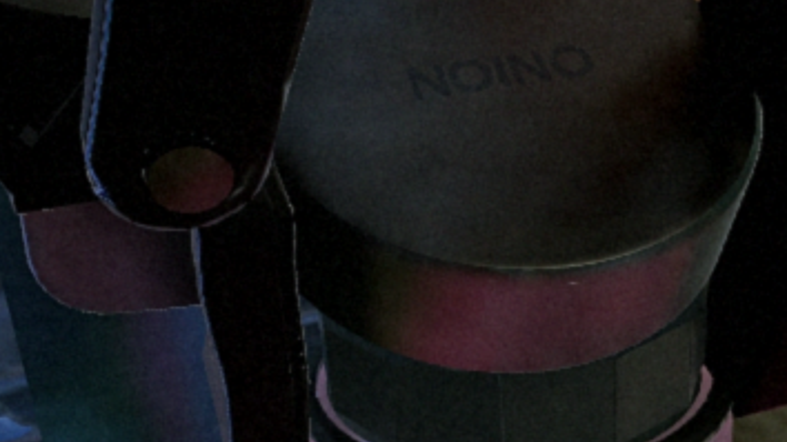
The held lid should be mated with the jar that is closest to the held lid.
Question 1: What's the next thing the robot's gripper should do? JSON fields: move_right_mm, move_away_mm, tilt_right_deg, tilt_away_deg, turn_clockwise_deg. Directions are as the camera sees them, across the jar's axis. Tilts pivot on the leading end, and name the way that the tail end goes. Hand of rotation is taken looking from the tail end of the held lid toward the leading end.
{"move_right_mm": 1.5, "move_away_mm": 1.2, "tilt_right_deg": -8, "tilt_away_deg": 26, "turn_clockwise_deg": 0}
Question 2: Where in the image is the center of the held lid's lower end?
[486, 180]
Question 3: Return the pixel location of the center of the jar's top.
[507, 279]
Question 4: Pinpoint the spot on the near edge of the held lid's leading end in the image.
[476, 374]
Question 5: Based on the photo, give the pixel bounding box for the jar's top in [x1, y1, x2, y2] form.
[315, 207, 705, 374]
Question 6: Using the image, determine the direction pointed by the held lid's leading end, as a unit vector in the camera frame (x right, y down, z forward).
[-0.03, 0.62, 0.79]
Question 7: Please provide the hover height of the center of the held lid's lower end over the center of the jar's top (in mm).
10.7 mm
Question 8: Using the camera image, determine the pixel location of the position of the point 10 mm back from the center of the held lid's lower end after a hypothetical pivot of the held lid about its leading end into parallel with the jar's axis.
[481, 73]
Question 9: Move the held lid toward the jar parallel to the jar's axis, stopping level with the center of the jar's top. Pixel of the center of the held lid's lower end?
[491, 285]
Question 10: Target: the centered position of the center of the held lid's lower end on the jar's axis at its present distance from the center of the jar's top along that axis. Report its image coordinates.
[502, 174]
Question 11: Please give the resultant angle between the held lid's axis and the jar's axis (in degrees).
27°
